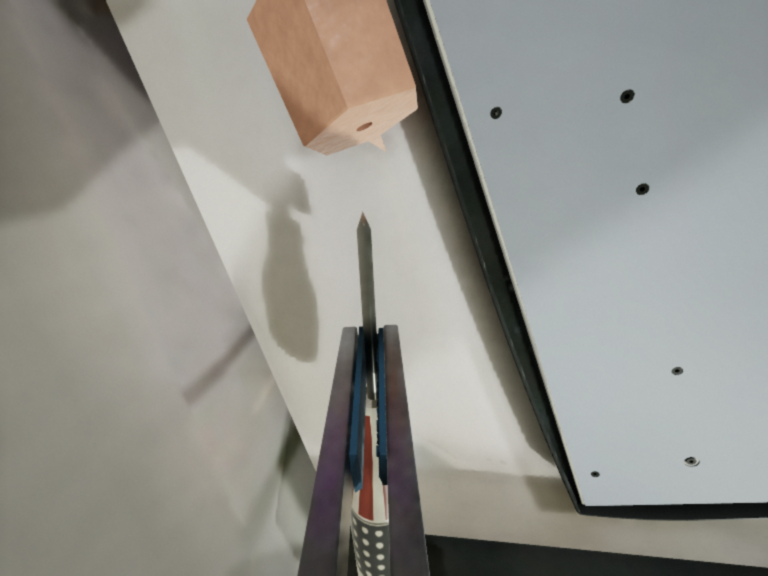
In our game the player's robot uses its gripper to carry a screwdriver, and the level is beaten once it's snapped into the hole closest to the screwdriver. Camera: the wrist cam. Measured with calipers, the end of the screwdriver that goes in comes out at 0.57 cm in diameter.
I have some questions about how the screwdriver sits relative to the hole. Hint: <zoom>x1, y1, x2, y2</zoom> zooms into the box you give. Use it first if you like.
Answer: <zoom>220, 50, 470, 300</zoom>
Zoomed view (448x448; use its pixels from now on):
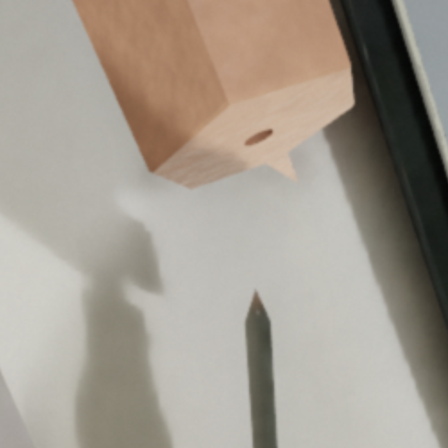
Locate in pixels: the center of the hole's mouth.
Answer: (258, 137)
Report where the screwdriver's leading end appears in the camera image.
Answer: (255, 288)
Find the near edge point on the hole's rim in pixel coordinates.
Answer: (257, 133)
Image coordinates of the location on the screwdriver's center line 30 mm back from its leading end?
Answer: (263, 426)
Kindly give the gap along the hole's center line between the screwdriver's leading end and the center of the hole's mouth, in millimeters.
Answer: 27 mm
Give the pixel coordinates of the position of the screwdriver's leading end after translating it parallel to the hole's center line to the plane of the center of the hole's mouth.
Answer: (200, 157)
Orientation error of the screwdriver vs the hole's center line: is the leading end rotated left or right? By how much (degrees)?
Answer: Right, 20.6°
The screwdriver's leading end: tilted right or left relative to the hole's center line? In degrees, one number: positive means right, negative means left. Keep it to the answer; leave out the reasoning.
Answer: +20.6
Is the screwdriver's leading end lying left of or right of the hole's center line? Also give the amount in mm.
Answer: Left, 12 mm
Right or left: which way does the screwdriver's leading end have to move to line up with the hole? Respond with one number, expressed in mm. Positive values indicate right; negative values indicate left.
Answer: +12
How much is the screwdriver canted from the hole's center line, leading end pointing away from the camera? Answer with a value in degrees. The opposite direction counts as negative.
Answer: +0.8
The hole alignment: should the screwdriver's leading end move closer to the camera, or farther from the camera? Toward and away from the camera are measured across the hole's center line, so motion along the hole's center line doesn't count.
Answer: Farther
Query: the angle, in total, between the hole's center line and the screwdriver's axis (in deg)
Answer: 20.6°
